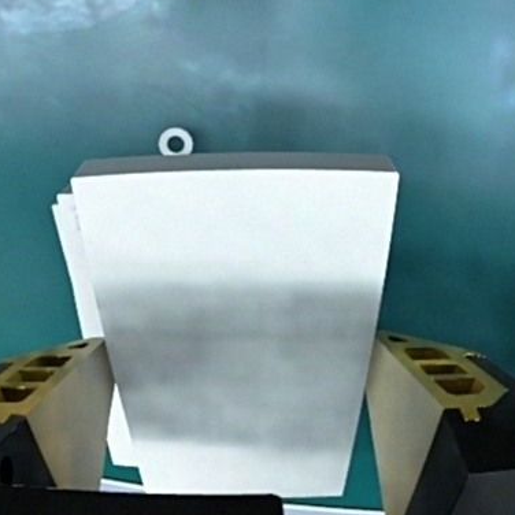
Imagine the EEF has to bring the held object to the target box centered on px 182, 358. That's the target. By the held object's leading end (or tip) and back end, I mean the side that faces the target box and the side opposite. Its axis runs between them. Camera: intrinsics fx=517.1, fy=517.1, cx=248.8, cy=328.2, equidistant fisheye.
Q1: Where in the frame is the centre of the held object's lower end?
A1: (240, 351)

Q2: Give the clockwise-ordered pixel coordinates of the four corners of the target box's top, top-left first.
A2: (55, 193), (293, 192), (278, 476), (113, 464)

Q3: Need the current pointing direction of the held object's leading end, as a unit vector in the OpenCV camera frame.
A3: [0.00, -0.62, 0.78]

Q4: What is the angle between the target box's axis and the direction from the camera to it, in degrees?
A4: 39 degrees

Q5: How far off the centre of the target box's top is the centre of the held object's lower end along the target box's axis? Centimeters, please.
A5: 2.13 cm

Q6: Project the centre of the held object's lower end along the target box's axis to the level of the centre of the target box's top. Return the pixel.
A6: (245, 315)

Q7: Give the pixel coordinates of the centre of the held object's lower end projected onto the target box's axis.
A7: (172, 395)

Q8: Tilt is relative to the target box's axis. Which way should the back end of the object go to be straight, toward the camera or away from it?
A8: Toward the camera, by 4°.

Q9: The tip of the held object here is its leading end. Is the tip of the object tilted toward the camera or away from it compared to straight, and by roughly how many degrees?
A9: Toward the camera, 4°

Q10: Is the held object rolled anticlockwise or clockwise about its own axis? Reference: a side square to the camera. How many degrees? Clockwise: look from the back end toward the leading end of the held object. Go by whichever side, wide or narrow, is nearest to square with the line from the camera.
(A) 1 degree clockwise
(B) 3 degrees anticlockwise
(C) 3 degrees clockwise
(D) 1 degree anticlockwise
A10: B

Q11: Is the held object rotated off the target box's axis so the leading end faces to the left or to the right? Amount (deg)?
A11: left, 4 degrees

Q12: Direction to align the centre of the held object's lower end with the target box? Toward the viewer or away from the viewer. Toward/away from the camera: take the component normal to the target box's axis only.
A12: away
